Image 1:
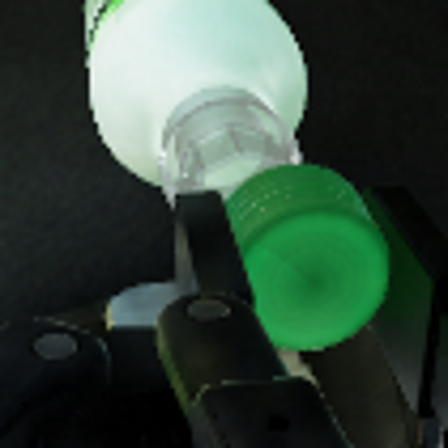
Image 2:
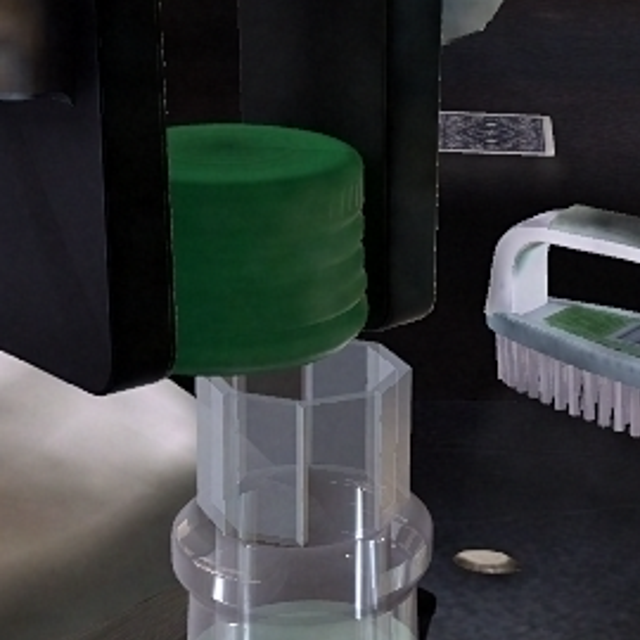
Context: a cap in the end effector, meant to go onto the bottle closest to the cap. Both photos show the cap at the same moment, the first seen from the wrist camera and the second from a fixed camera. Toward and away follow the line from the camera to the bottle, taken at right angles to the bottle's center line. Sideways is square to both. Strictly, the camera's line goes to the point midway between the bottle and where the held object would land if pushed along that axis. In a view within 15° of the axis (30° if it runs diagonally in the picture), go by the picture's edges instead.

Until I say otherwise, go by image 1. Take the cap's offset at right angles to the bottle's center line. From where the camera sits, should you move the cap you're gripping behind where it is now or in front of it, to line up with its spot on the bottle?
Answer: In front

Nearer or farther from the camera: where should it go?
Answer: nearer

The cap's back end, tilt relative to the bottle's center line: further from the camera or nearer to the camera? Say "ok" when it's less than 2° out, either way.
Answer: ok

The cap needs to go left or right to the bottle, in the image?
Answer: Left

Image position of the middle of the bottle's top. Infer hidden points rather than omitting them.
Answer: (245, 207)

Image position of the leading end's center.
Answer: (288, 231)

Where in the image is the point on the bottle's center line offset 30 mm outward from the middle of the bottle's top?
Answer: (278, 292)

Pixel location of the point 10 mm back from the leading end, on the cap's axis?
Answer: (301, 259)

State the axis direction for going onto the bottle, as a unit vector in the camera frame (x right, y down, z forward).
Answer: [-0.03, -0.32, 0.95]

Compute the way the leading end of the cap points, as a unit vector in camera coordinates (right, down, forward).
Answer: [-0.04, -0.33, 0.94]

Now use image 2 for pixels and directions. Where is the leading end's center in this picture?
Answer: (229, 335)

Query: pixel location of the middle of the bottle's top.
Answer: (304, 368)

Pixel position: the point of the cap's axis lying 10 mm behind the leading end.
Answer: (227, 233)

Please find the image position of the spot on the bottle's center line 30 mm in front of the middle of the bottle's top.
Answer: (304, 62)

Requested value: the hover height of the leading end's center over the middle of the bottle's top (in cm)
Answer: 0.4

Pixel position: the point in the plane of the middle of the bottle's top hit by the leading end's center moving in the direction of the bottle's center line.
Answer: (230, 376)

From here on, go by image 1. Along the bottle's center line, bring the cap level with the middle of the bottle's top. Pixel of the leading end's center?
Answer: (284, 221)
